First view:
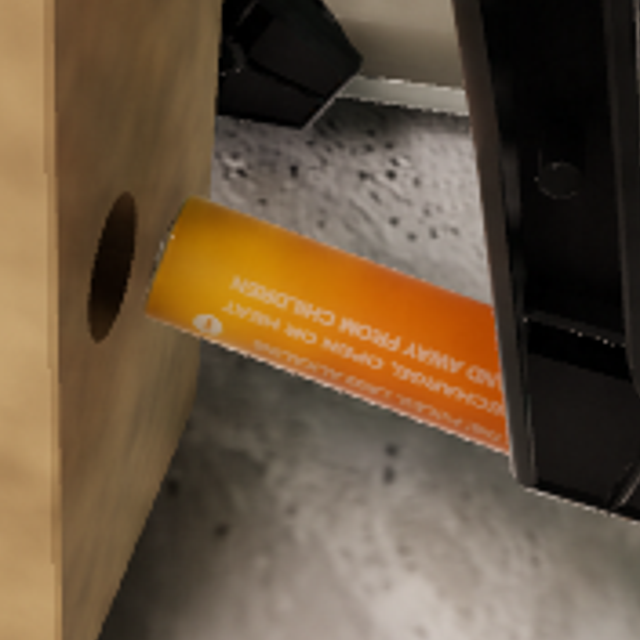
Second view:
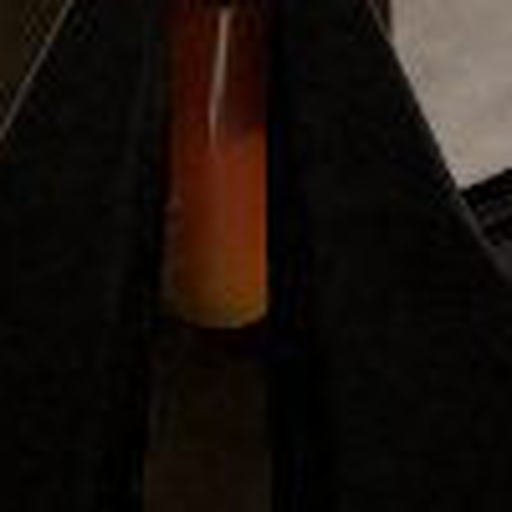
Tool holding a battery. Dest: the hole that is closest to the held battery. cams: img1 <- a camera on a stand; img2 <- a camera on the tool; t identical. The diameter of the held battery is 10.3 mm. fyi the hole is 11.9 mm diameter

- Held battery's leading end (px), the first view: (160, 251)
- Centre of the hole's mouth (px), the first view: (113, 266)
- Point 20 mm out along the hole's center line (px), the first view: (371, 319)
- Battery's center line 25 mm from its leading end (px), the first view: (464, 366)
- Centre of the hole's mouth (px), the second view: (252, 295)
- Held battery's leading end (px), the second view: (220, 285)
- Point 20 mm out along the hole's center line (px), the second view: (260, 213)
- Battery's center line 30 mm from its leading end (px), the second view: (221, 70)
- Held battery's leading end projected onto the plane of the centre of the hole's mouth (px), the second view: (220, 295)
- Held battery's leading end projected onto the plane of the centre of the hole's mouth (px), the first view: (124, 244)

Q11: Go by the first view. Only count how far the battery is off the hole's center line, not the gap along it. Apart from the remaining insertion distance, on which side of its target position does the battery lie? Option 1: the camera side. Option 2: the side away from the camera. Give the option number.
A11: 2

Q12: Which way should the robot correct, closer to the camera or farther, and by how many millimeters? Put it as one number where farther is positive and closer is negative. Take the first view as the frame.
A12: -2.1 mm

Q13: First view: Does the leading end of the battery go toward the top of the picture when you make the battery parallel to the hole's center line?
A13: No

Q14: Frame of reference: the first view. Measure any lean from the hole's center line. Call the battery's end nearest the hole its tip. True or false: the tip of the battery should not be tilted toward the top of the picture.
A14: True

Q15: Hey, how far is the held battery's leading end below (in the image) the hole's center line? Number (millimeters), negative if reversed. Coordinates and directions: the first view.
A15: -1.9

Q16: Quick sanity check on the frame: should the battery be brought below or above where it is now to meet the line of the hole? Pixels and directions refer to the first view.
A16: Below

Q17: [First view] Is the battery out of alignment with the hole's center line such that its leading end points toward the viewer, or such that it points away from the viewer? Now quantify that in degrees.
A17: Toward, 9°

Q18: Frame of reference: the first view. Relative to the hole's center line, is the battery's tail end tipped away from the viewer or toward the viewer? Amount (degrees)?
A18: Away, 9°

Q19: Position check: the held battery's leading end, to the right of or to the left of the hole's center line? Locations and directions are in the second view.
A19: Left

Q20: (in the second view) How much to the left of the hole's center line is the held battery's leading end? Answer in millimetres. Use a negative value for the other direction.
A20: +2.8
